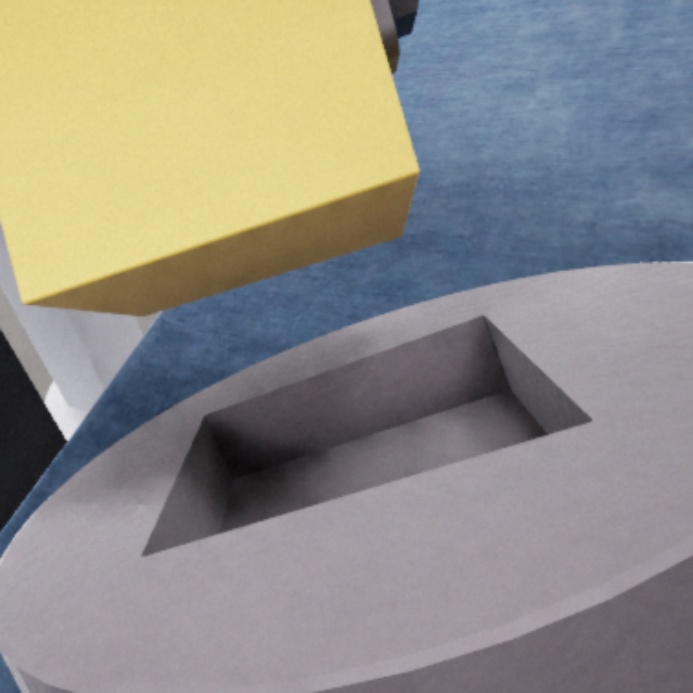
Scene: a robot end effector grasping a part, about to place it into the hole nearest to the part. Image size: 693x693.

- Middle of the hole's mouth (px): (339,417)
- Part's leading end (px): (241,265)
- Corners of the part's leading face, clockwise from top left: (21,305), (420,173), (403,236), (142,317)
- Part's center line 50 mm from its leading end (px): (179,41)
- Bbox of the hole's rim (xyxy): [140, 314, 594, 557]
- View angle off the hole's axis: 71 deg
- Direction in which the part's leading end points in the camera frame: [0.26, 0.96, -0.04]
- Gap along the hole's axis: 33.6 mm
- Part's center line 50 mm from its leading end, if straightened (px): (144,34)
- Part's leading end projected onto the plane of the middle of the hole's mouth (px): (301,407)
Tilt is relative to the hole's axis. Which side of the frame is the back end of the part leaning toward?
Right
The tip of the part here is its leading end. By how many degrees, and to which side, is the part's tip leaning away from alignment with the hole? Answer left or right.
7 degrees, left
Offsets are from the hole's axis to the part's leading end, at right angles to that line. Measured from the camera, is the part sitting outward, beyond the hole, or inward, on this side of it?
Outward
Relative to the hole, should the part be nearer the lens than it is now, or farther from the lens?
Nearer
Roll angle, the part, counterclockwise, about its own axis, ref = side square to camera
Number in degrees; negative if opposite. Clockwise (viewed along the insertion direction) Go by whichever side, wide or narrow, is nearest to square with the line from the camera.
-8
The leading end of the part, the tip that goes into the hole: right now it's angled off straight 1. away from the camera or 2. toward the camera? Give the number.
2
